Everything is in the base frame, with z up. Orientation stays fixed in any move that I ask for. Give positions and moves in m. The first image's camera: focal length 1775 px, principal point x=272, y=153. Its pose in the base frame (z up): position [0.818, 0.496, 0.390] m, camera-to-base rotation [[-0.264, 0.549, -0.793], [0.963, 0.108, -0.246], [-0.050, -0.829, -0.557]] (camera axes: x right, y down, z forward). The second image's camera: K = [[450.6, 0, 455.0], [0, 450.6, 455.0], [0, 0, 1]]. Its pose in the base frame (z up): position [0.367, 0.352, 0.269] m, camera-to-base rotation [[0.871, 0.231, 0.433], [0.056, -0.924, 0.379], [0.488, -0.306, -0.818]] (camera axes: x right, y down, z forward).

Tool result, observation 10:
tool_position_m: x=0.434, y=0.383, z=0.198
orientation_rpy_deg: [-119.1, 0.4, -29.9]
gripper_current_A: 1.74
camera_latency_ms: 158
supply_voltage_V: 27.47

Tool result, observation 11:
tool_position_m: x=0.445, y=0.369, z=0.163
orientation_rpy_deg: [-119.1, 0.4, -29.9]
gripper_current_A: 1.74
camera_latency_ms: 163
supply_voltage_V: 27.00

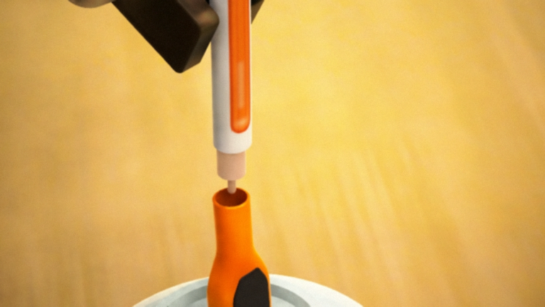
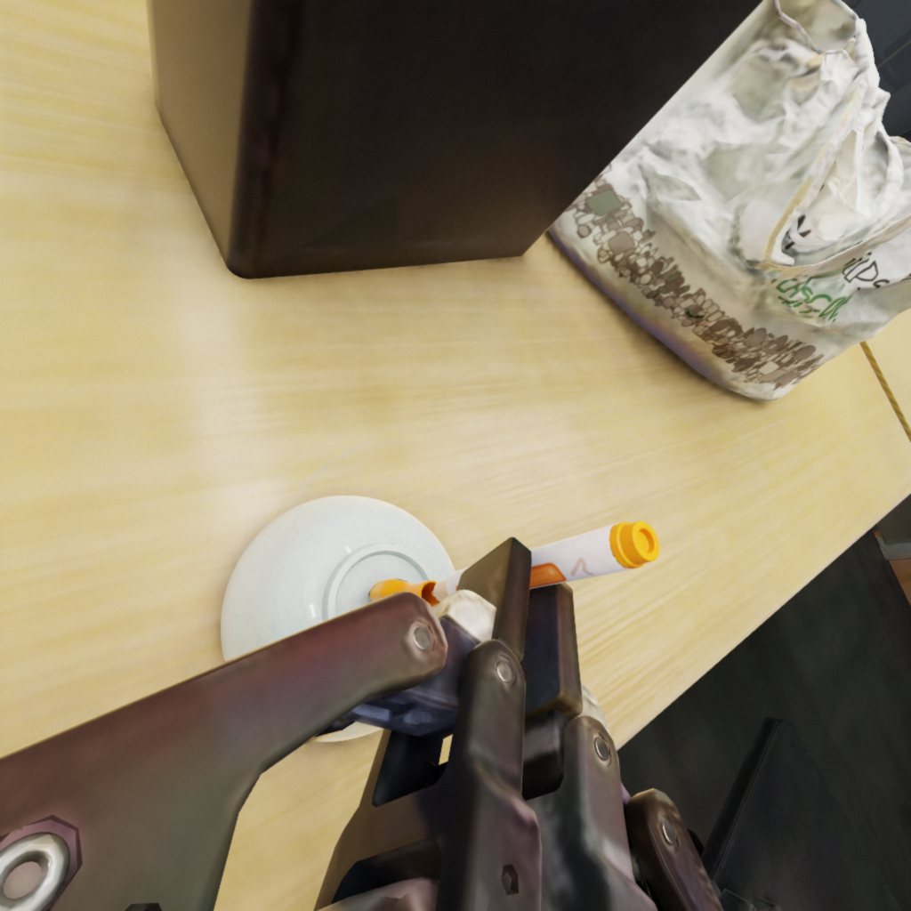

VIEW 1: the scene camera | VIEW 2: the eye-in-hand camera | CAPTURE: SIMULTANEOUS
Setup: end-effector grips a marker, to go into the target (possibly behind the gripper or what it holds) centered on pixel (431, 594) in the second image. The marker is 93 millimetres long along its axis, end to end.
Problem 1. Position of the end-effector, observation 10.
x=0.434, y=0.383, z=0.198

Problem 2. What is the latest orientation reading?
[-119.1, 0.4, -29.9]

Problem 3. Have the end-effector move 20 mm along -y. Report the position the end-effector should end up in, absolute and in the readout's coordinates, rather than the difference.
x=0.445, y=0.349, z=0.163

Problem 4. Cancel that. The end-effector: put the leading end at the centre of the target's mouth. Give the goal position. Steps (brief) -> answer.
Now at x=0.445, y=0.369, z=0.163
Move by x=0.000, y=0.000, z=-0.001
x: 0.445 + 0.000 = 0.445
y: 0.369 + 0.000 = 0.369
z: 0.163 - 0.001 = 0.162
Answer: x=0.445, y=0.369, z=0.162
